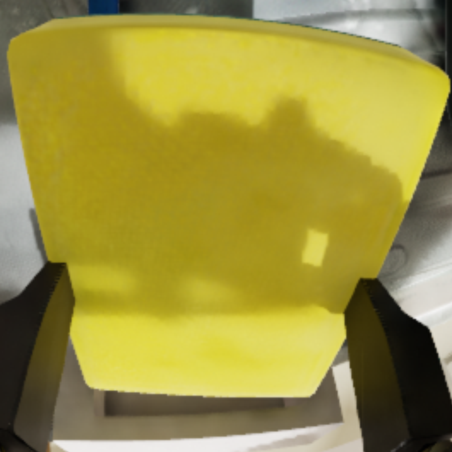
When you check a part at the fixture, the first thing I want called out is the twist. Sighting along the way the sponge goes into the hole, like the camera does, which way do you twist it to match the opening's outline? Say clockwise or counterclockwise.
counterclockwise

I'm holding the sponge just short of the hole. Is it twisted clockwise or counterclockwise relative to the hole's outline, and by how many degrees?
Clockwise, 6 degrees.

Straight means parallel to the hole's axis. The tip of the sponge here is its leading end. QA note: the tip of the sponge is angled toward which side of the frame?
Right

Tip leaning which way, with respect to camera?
Toward the camera.

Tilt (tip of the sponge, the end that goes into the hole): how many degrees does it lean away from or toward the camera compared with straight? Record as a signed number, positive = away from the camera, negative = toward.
-10°

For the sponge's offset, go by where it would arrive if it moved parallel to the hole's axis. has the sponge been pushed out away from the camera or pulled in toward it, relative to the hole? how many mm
pulled in toward the camera, 1.9 mm
